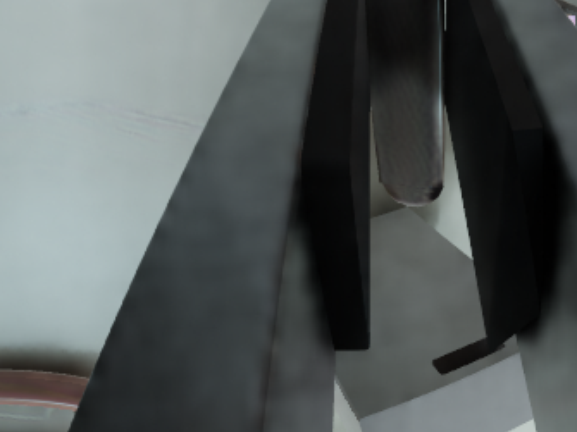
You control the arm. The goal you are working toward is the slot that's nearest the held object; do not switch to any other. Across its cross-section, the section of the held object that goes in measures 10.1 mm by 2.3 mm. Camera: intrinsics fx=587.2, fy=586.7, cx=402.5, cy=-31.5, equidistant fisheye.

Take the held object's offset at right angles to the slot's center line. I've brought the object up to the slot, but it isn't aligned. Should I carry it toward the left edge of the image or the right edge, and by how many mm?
The right edge, 5 mm
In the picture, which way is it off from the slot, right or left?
left
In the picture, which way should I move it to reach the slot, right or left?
right
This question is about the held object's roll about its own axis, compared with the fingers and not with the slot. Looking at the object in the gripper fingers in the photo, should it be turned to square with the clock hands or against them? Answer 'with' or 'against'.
against
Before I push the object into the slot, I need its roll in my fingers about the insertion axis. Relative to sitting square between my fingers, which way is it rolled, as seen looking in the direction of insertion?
Clockwise
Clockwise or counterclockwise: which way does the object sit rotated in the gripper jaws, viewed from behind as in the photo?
Clockwise
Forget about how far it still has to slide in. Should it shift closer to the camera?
Yes
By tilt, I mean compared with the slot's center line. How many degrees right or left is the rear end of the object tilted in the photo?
4° right.
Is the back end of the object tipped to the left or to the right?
right
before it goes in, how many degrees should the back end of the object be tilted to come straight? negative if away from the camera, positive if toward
-9°
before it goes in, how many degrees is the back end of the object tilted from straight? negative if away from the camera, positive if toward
+9°
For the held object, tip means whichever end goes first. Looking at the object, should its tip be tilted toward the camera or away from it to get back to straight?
toward
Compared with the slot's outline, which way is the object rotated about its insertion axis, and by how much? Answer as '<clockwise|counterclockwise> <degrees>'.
clockwise 37
